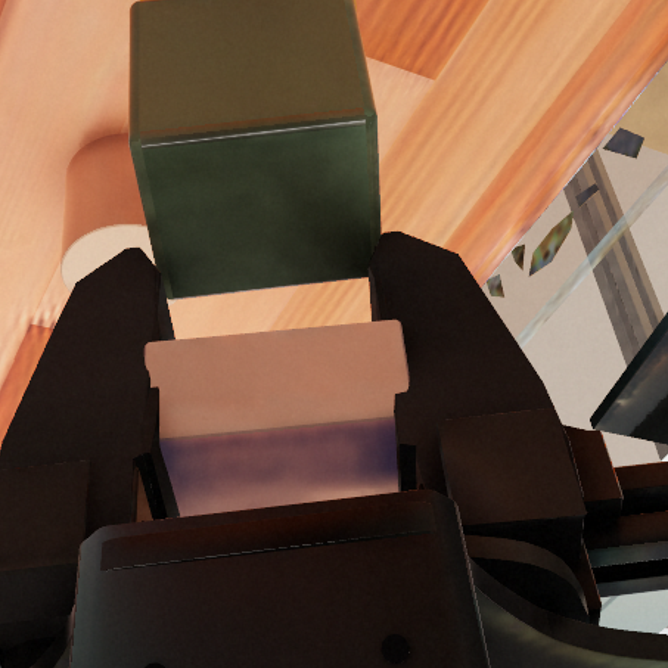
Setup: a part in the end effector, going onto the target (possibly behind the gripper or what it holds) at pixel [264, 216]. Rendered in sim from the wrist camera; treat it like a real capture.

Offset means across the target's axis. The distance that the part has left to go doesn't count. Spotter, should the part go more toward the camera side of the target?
Yes
